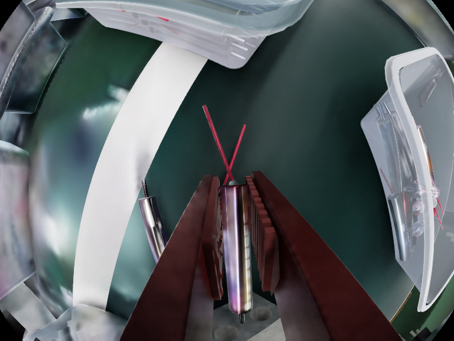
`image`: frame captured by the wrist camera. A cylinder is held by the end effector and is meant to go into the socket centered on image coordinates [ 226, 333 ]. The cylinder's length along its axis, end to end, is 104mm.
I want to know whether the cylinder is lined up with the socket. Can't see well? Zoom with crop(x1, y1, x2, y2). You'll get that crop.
crop(190, 221, 310, 341)
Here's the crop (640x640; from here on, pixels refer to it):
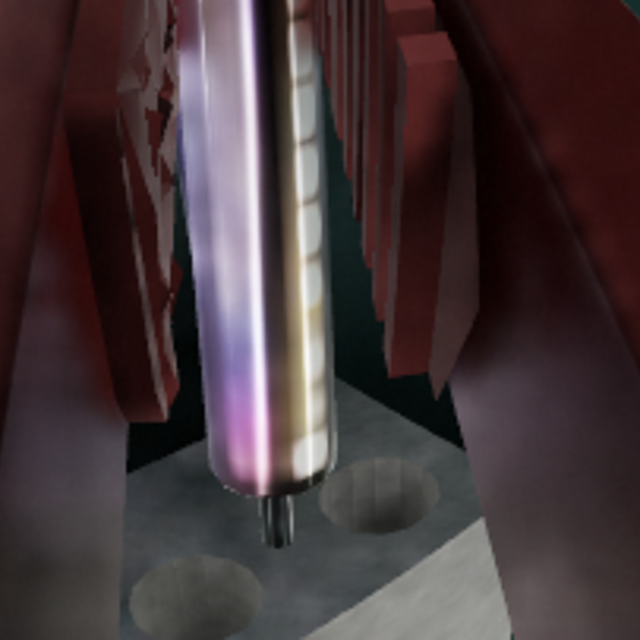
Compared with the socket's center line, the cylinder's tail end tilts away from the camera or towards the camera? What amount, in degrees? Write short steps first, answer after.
If it were straight, the cylinder would be seen about 43° from end-on
It's seen about 47° from end-on
Its tail end leans 47 - 43 = 4° away from the camera, so its leading end points towards the camera
Answer: away, 4°
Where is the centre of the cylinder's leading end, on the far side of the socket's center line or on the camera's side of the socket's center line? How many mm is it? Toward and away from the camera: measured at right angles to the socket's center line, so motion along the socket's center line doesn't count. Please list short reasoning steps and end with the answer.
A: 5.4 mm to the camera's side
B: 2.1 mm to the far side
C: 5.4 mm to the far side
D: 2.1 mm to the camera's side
Leading end at (277, 541), socket at (195, 599)
Gap along the axis ≈ 5.5 mm
Pushed straight in, it lands at (280, 574)
Its miss has a component of 14.8 px away from the camera
Scale that way ≈ 7.02 px/mm
Offset = 14.8 / 7.02 = 2.1 mm
Answer: B
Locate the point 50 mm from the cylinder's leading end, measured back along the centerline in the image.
(246, 65)
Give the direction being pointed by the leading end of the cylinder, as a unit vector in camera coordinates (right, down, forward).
[0.07, 0.99, -0.08]
